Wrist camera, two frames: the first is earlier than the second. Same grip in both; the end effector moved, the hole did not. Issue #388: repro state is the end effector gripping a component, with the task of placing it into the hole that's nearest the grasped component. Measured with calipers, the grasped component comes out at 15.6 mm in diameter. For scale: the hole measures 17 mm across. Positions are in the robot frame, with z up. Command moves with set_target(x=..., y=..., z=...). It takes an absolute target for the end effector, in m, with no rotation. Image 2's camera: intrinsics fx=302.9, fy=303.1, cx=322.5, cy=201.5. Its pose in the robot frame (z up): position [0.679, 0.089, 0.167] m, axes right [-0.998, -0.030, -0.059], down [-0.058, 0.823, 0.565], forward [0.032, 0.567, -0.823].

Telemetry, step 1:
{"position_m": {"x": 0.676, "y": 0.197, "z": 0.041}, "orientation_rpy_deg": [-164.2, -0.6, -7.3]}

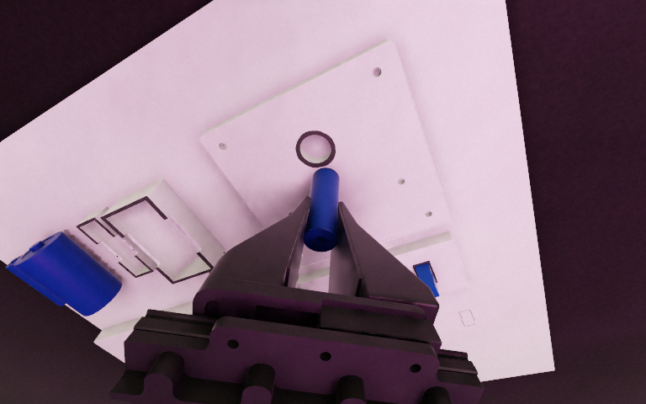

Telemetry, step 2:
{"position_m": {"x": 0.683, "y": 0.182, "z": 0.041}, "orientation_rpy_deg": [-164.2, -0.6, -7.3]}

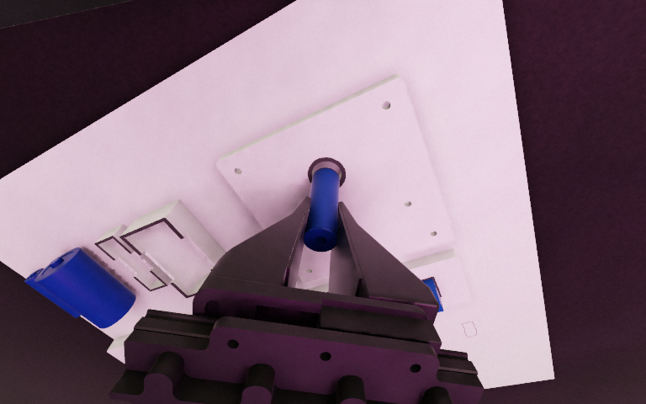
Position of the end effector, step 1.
{"x": 0.676, "y": 0.197, "z": 0.041}
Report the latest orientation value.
[-164.2, -0.6, -7.3]
